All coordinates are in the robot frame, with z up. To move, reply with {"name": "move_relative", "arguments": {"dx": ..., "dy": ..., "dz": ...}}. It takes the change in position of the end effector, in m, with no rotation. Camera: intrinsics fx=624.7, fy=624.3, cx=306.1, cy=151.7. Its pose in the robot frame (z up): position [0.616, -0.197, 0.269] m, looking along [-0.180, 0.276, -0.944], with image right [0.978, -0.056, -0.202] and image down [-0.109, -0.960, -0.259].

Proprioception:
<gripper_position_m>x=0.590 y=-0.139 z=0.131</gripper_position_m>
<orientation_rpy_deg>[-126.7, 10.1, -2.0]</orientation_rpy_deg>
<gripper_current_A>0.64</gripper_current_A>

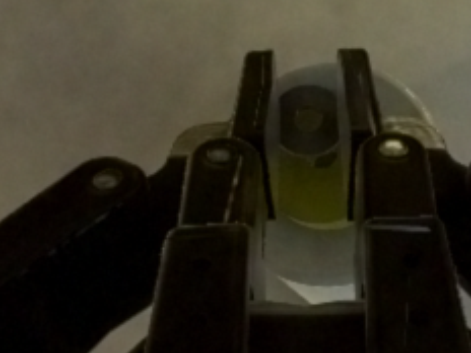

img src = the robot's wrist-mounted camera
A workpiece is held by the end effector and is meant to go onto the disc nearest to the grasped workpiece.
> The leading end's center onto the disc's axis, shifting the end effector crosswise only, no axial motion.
{"name": "move_relative", "arguments": {"dx": 0.002, "dy": -0.006, "dz": 0.000}}
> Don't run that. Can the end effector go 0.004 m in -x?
{"name": "move_relative", "arguments": {"dx": -0.004, "dy": 0.000, "dz": 0.000}}
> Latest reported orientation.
[-126.7, 10.1, -2.0]
